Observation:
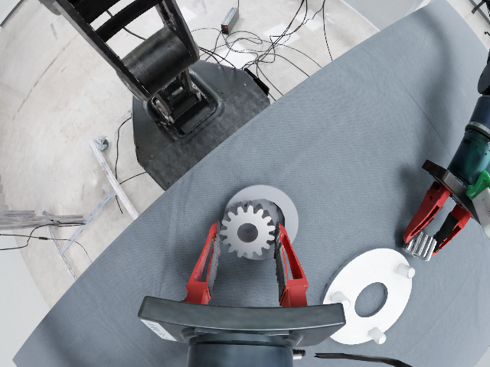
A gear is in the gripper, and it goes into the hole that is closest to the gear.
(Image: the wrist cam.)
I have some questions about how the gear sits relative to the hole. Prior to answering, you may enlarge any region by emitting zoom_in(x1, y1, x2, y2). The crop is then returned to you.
zoom_in(200, 180, 320, 300)
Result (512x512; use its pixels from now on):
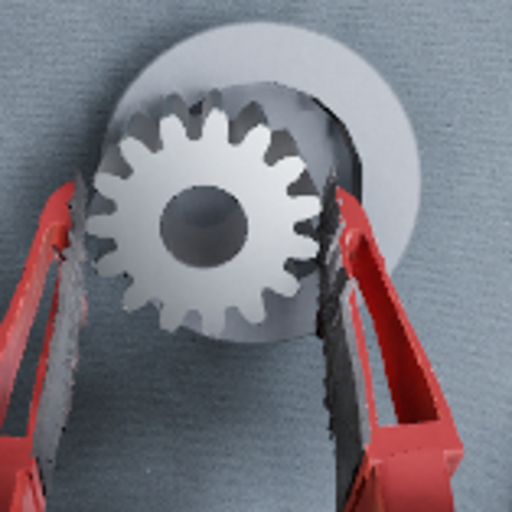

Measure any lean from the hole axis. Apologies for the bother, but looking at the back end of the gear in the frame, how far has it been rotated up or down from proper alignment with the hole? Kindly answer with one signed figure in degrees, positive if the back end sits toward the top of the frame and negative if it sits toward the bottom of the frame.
-8°

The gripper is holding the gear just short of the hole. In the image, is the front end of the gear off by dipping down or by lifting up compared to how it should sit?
up

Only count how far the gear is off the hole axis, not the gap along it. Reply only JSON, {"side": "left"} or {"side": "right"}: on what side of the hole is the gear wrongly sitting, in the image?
{"side": "left"}
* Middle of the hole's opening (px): (259, 186)
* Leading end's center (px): (203, 191)
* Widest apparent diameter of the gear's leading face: 207 px
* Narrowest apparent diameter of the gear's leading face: 198 px
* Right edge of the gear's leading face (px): (307, 190)
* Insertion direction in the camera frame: [0.02, 0.08, 1.00]
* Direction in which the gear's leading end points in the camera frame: [0.01, -0.06, 1.00]

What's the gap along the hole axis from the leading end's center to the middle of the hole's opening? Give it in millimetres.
Unclear when looking along the axis: probably 0 to 18 mm. A look from the side would settle it.
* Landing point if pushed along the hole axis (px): (203, 189)
